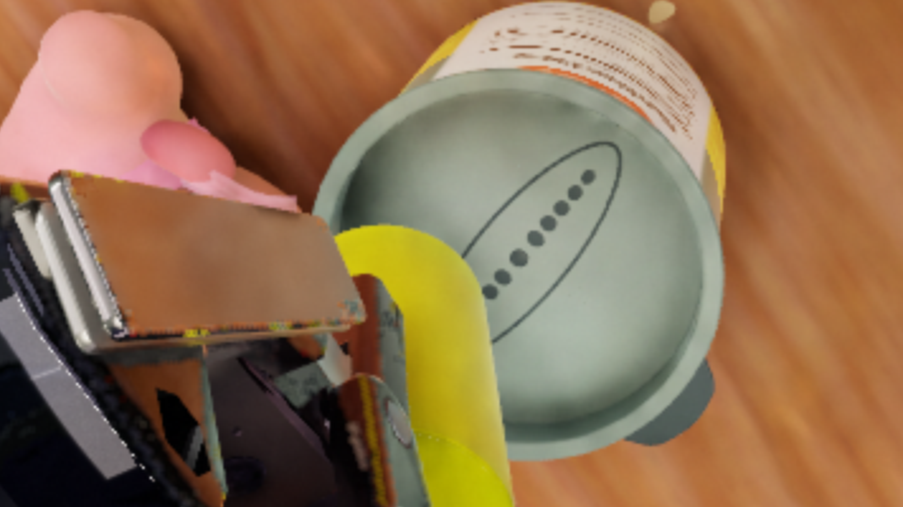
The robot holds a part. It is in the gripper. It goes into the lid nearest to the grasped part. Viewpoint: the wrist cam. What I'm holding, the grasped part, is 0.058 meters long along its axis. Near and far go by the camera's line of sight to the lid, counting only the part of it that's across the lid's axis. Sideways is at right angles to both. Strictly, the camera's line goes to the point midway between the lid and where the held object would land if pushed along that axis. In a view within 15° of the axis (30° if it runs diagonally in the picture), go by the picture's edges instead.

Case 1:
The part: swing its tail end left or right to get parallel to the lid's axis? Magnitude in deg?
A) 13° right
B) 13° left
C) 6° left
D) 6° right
B
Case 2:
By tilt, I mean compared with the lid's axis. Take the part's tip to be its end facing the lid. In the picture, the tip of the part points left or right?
left
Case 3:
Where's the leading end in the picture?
(384, 317)
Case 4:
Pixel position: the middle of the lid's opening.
(511, 276)
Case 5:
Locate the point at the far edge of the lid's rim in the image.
(434, 423)
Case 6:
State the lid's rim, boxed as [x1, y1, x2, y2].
[328, 92, 701, 444]
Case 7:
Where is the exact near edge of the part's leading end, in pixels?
(424, 230)
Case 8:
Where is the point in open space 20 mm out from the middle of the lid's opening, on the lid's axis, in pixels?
(489, 327)
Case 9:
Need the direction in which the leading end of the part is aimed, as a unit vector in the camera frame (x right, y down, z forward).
[-0.08, -0.42, 0.90]
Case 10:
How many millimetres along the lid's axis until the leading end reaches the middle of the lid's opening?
20.8 mm
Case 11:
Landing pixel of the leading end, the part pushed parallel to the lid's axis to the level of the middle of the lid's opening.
(414, 265)
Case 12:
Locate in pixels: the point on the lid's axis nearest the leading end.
(488, 329)
